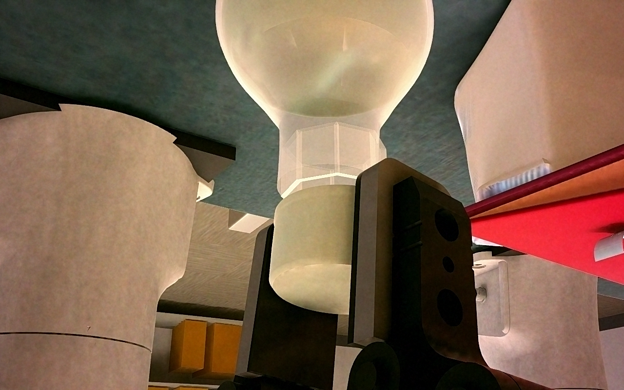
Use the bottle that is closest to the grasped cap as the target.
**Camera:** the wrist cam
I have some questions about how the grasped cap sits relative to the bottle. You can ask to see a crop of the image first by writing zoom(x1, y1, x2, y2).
zoom(260, 60, 480, 280)
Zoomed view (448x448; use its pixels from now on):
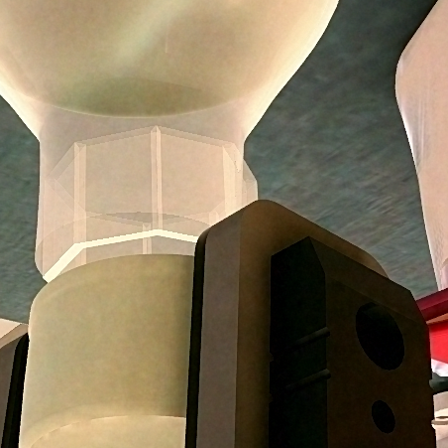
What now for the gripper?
Tilt the grasped cap's rear end 4° to the right and 7° away from the viewer, pivoting on its leading end. Shift the grasped cap 2.0 mm to the left and 6.8 mm away from the viewer. Then slide it straight on.
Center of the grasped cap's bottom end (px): [171, 328]
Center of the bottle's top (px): [152, 278]
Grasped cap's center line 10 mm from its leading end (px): [166, 410]
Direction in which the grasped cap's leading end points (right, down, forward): [0.08, -0.86, 0.50]
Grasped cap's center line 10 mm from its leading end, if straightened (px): [173, 414]
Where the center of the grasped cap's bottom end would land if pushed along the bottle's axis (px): [169, 253]
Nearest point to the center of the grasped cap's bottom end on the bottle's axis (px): [153, 350]
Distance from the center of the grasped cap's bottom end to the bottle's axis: 7.1 mm
